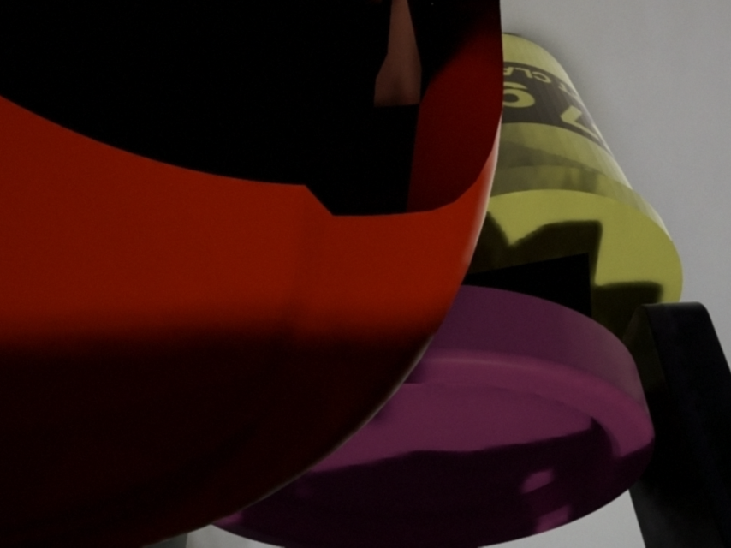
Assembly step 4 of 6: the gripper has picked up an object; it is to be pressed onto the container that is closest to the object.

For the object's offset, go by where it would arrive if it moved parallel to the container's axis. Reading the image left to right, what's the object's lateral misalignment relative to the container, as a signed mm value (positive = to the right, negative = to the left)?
-16.4 mm
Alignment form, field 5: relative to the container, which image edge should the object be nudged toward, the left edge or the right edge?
Right edge
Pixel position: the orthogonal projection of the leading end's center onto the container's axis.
(556, 457)
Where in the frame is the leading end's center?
(406, 417)
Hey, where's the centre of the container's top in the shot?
(522, 312)
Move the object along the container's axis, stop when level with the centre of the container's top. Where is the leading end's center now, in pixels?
(396, 268)
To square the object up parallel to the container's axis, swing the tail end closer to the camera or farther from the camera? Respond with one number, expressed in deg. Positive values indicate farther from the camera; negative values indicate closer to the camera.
-7.8
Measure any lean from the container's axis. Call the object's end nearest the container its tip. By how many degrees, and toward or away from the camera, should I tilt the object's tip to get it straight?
7.8 degrees, away from the camera.
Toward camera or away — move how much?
12.7 mm away from the camera.
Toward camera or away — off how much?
12.7 mm toward the camera.
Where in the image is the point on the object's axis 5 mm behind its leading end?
(408, 461)
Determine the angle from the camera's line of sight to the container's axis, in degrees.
49.9°
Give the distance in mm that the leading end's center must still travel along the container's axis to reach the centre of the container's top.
23.3 mm
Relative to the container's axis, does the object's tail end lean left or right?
left
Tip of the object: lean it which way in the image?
Left
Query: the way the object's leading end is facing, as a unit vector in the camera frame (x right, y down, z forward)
[-0.05, -0.76, 0.65]
